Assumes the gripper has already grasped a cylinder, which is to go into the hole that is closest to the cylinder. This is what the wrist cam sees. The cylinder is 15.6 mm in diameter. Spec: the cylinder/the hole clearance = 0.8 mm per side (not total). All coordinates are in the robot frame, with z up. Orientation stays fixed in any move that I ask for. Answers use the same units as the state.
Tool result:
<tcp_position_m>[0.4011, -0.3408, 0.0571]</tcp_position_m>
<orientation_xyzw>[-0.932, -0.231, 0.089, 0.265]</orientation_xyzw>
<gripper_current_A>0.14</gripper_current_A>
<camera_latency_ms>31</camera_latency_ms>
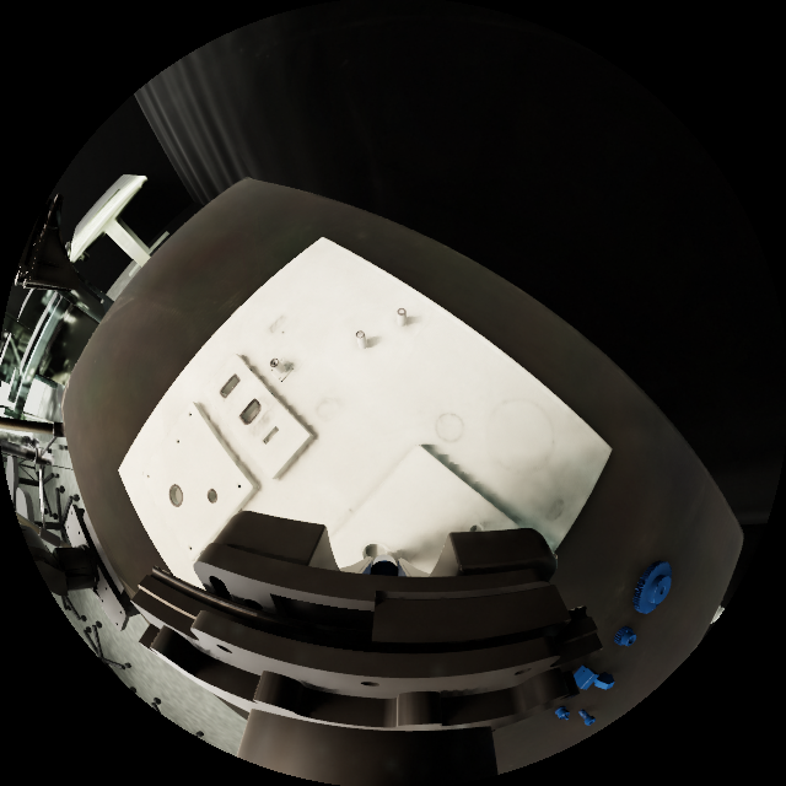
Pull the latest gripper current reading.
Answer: 0.14 A
